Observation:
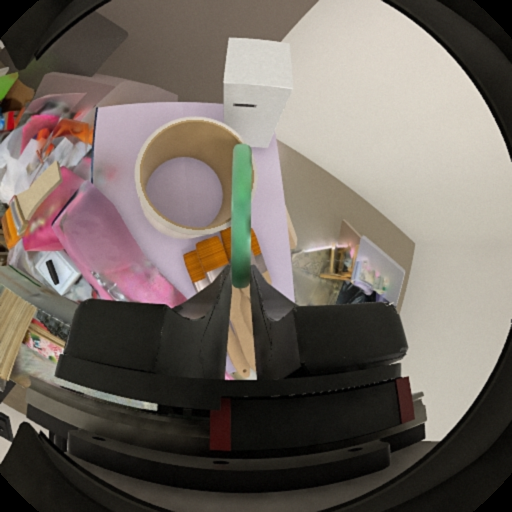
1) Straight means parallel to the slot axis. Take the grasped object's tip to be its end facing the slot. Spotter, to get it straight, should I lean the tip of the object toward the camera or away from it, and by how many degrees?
Away from the camera, 2°
